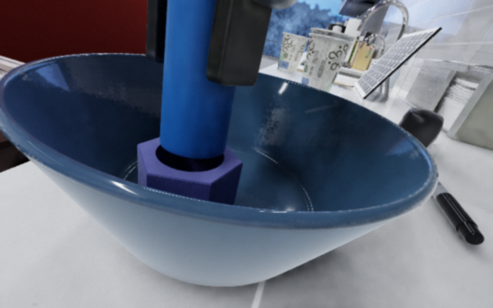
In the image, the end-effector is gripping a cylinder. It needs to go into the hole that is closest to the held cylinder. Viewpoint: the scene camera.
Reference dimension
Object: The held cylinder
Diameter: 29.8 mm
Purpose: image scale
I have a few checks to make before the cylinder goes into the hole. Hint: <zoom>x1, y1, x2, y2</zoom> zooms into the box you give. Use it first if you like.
<zoom>50, 0, 330, 280</zoom>
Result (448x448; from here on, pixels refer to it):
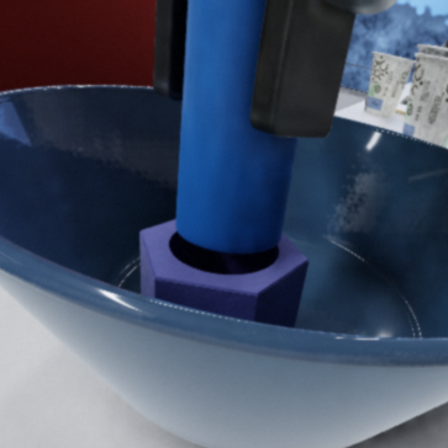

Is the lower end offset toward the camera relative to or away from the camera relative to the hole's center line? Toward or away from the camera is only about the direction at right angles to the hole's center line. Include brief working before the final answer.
Lower end at x=230, y=230, hole at x=226, y=245
Gap along the axis ≈ 2.7 mm
Pushed straight in, it lands at x=229, y=238
Its miss has a component of 6.4 px away from the camera
Scale that way ≈ 1.65 px/mm
Offset = 6.4 / 1.65 = 3.9 mm
Answer: away

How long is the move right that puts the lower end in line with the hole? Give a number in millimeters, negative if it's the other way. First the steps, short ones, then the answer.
Lower end at x=230, y=230, hole at x=226, y=245
Gap along the axis ≈ 2.7 mm
Pushed straight in, it lands at x=229, y=238
Its miss has a component of 2.3 px right
Scale that way ≈ 3.54 px/mm
Offset = 2.3 / 3.54 = 0.6 mm
Answer: -0.6

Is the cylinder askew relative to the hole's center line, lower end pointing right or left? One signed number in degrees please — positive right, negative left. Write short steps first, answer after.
Lower end at x=230, y=230
50 mm back along its center line: x=253, y=39
If it were straight, that would be at x=250, y=38
The difference has a component of 3.2 px right
At about 4.42 px/mm, that's 3.2 / 4.42 = 0.7 mm
Its tail end leans asin(0.7 / 50) = 1° that way, so its lower end points left
Answer: -1

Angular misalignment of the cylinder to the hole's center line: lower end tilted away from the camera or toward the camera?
toward

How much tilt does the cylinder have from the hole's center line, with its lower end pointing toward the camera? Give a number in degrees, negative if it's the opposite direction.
3

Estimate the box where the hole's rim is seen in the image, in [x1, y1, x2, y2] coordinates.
[169, 221, 278, 274]

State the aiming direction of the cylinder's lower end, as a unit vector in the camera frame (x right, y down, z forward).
[-0.20, 0.89, 0.40]

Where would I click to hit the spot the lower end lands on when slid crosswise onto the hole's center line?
x=227, y=236
